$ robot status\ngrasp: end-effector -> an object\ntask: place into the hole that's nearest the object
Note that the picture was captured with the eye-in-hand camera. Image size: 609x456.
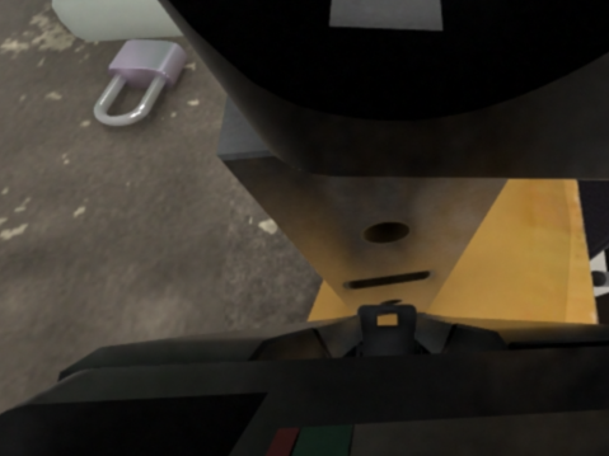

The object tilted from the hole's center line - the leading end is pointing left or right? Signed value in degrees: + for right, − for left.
6
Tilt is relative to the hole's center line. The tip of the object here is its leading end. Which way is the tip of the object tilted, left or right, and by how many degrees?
Right, 6 degrees
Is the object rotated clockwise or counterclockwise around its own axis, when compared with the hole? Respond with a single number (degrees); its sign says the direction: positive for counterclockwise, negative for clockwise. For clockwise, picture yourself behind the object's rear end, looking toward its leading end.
-10
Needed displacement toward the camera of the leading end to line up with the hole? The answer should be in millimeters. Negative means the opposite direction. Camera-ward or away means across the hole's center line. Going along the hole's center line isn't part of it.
7.9
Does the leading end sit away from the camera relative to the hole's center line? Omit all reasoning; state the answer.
Yes
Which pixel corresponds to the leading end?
x=387, y=304
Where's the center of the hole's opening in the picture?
x=389, y=280
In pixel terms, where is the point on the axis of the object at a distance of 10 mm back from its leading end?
x=387, y=330
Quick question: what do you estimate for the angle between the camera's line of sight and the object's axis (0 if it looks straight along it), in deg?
81
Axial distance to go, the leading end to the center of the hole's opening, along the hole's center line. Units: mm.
7.6 mm
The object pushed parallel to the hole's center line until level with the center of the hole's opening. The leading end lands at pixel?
x=384, y=286
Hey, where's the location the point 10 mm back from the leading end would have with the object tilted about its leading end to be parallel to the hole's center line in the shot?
x=390, y=329
